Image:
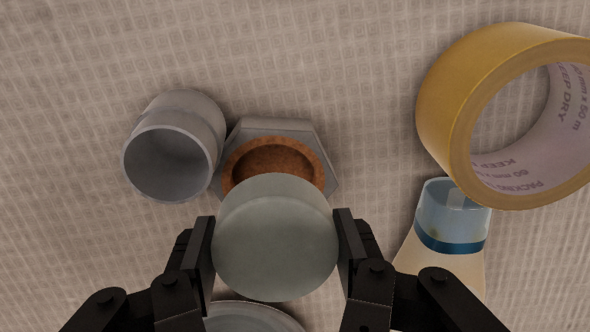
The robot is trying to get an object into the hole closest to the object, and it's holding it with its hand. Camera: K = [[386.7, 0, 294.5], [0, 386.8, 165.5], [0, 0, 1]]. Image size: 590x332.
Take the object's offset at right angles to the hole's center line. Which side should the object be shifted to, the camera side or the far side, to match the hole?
The far side, 16.5 mm.
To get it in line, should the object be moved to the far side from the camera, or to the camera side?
To the far side from the camera, 16.5 mm.
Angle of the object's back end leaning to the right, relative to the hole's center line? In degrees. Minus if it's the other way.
0
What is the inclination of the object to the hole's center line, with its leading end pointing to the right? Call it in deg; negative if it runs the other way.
0
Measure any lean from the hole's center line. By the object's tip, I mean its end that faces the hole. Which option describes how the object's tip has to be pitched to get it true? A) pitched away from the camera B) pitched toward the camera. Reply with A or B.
B
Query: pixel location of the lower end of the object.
[275, 223]
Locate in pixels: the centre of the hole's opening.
[273, 182]
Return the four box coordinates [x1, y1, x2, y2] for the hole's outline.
[230, 143, 316, 218]
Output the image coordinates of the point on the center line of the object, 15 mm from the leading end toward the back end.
[275, 243]
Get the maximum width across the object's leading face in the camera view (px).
114
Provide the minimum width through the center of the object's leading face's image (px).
97
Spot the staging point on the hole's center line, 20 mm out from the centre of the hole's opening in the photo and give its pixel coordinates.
[274, 200]
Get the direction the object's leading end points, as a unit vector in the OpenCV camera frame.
[-0.06, -0.41, 0.91]
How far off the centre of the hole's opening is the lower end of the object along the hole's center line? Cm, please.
6.41 cm
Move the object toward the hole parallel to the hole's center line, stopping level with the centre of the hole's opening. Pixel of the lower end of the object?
[273, 159]
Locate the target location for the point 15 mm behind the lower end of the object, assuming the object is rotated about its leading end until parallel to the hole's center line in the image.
[275, 245]
